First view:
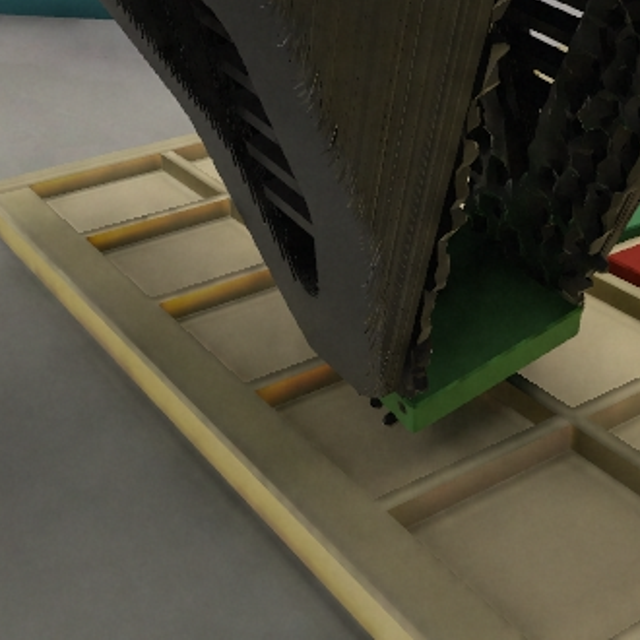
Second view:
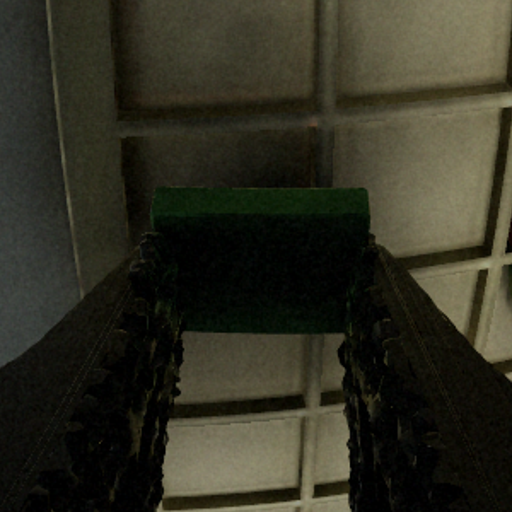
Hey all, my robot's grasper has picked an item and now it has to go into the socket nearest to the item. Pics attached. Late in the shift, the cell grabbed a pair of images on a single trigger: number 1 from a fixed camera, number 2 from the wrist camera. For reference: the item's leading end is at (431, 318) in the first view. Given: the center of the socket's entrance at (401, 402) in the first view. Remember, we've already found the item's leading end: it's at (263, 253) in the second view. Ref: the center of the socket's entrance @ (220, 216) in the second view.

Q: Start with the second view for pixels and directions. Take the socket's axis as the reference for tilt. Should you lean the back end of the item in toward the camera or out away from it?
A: toward

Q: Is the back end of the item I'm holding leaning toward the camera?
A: No.

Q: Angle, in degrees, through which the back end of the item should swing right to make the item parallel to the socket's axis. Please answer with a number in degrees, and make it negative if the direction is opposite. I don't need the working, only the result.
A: 11

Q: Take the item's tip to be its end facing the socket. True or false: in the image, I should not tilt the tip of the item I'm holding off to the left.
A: False

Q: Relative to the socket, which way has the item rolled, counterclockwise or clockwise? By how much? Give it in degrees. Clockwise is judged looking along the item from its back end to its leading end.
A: counterclockwise, 2°

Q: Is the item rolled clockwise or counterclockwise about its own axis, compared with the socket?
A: counterclockwise

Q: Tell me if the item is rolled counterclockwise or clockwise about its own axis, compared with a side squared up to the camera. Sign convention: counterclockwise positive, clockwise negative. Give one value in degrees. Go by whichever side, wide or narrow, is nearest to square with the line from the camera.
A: 3

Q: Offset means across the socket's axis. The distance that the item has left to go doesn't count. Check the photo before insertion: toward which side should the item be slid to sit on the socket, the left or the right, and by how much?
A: The left, 4.9 mm

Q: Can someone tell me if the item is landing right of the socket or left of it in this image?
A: It's landing right of it.
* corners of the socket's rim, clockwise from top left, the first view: (250, 390), (423, 326), (560, 415), (372, 500)
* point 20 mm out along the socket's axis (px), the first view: (397, 257)
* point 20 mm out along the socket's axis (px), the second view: (232, 303)
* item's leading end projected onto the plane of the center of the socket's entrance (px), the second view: (254, 213)
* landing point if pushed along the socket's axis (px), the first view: (432, 389)

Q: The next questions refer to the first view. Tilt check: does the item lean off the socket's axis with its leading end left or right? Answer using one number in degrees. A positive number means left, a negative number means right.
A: 2

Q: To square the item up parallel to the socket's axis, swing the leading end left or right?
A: right

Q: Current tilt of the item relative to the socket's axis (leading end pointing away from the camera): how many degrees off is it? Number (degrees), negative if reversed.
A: 18
